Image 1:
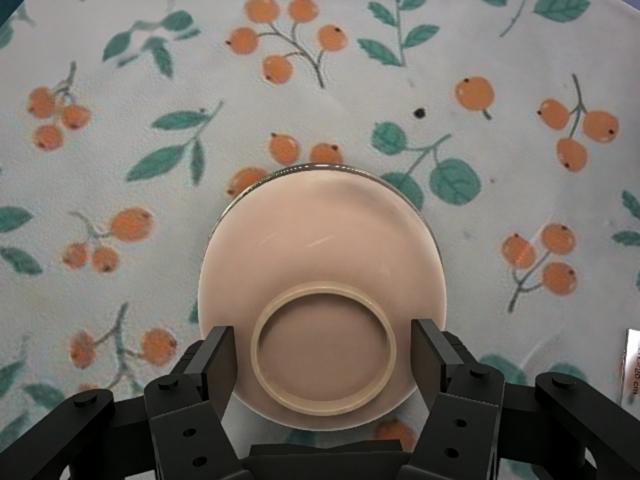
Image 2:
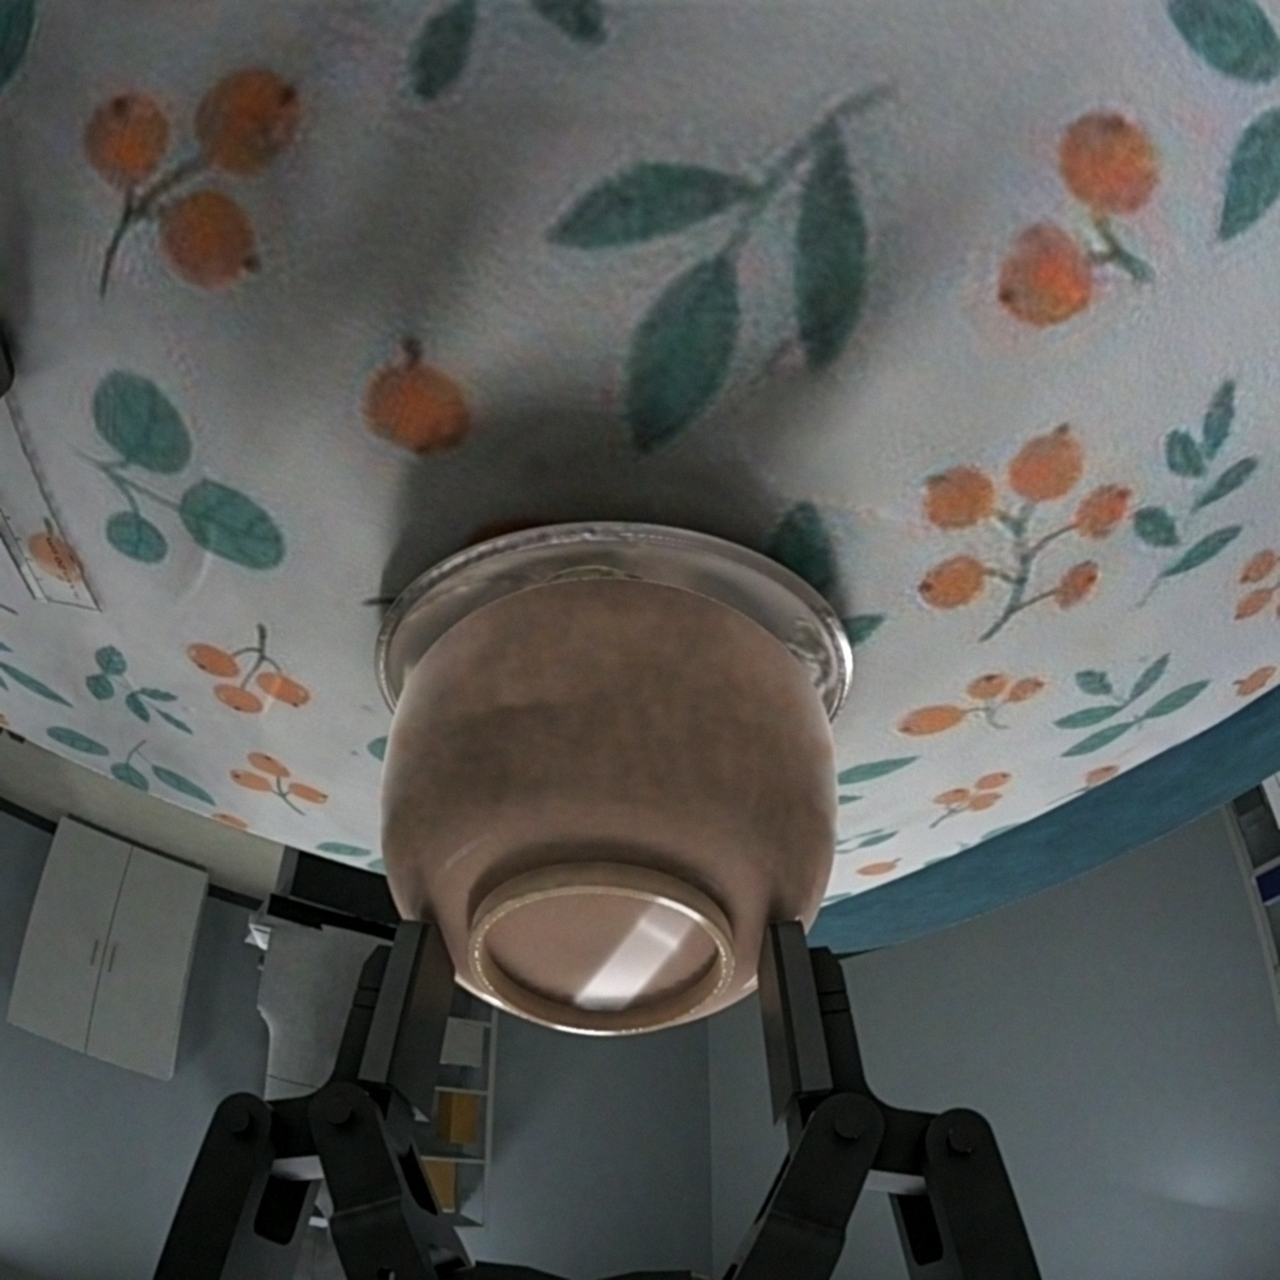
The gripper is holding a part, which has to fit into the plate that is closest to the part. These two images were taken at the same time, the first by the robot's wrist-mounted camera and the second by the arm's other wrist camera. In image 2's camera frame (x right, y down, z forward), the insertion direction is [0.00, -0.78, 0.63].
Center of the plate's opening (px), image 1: [321, 280]
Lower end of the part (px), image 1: [321, 289]
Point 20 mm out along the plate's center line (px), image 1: [321, 278]
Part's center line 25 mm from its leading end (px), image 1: [322, 312]
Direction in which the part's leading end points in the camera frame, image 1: [0.00, -0.28, 0.96]
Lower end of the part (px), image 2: [610, 788]
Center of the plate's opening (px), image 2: [612, 709]
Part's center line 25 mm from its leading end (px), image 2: [606, 854]
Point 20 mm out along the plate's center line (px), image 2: [611, 768]
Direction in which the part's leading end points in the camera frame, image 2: [0.00, -0.44, 0.90]
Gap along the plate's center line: 29 mm
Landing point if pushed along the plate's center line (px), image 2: [612, 697]
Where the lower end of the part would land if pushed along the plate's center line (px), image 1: [321, 291]
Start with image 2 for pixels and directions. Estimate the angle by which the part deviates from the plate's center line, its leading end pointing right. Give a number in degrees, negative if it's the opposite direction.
+1
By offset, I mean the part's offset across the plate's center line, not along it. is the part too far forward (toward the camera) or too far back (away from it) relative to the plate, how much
too far forward, 6 mm
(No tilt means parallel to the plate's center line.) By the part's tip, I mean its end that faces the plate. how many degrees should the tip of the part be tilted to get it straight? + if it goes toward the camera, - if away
+25°
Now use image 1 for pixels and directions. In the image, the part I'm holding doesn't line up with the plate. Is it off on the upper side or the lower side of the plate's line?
lower
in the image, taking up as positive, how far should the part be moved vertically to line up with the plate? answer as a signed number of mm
+6 mm
